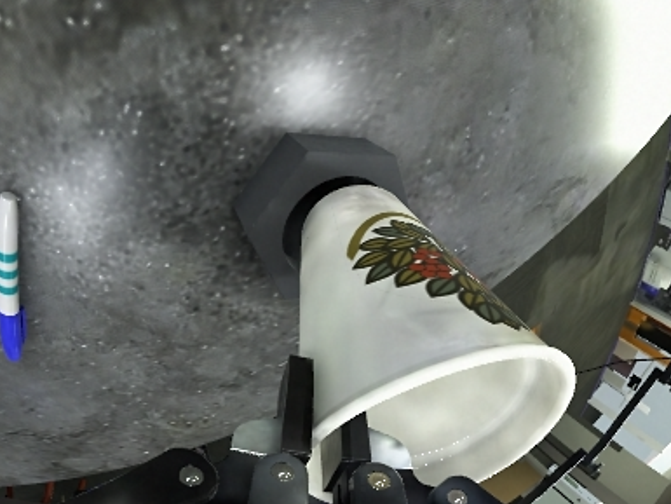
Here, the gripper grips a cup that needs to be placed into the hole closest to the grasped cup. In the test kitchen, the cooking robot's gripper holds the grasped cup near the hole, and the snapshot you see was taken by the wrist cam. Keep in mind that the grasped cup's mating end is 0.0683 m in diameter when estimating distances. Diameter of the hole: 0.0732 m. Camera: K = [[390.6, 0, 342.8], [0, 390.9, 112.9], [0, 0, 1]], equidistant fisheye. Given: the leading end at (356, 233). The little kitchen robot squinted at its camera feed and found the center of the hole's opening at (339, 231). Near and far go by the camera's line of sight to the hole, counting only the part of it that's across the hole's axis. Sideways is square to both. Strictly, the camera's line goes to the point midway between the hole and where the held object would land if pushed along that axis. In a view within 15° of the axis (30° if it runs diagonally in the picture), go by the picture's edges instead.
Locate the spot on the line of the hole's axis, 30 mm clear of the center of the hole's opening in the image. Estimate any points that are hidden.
(362, 256)

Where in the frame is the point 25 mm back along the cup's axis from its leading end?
(365, 255)

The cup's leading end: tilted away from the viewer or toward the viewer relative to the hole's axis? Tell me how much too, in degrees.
12.4° away

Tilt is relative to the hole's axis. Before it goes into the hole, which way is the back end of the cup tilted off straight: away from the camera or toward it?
The back end is tilted 12.4° toward the camera.

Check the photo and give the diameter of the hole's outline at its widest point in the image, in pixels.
118

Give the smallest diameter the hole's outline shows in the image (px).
91

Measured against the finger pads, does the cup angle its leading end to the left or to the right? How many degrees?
6.7° left

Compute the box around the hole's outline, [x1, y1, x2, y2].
[282, 176, 390, 279]

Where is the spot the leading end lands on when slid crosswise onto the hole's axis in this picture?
(347, 239)

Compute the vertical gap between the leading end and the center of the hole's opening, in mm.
10.6

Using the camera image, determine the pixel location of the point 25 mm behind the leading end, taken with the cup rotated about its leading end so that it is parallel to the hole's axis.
(377, 254)

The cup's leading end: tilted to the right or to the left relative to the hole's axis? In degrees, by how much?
12.0° right

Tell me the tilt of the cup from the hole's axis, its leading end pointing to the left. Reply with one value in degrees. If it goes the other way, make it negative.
-12.0

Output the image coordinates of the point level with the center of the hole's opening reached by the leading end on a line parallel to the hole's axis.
(348, 225)
